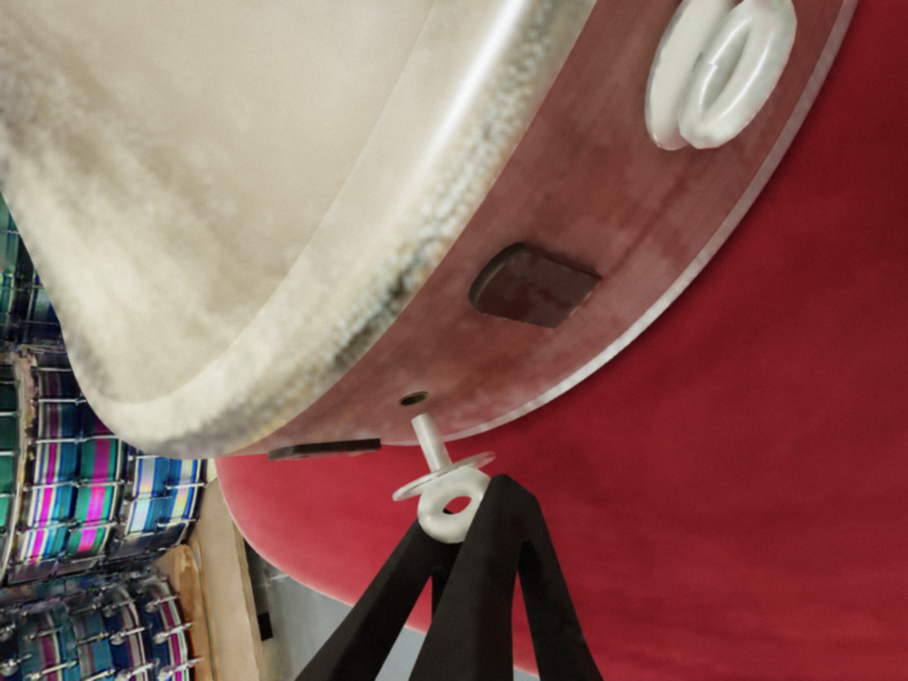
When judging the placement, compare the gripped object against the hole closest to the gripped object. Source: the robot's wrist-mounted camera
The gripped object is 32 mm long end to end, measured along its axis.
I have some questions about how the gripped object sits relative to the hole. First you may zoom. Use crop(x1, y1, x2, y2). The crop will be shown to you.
crop(360, 340, 540, 520)
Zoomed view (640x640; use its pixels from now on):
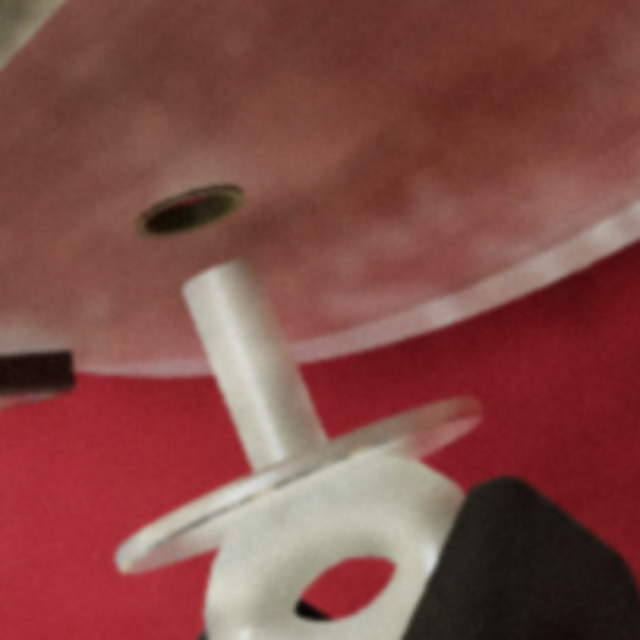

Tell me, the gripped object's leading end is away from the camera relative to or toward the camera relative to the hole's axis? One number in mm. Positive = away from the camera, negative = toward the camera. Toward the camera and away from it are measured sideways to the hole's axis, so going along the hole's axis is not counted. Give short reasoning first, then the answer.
Leading end at [218, 274], hole at [190, 215]
Gap along the axis ≈ 2.8 mm
Pushed straight in, it lands at [206, 239]
Its miss has a component of 28.0 px away from the camera
Scale that way ≈ 4.19 px/mm
Offset = 28.0 / 4.19 = 6.7 mm
Final answer: +6.7

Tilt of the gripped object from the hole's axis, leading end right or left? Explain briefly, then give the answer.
Leading end at [218, 274]
20 mm back along its center line: [324, 541]
If it were straight, that would be at [304, 547]
The difference has a component of 21.4 px right
At about 14.74 px/mm, that's 21.4 / 14.74 = 1.5 mm
Its back end leans asin(1.5 / 20) = 4° that way, so its leading end points left
Final answer: left
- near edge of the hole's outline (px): [186, 201]
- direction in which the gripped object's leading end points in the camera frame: [-0.39, -0.87, 0.31]
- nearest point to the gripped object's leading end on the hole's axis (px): [202, 252]
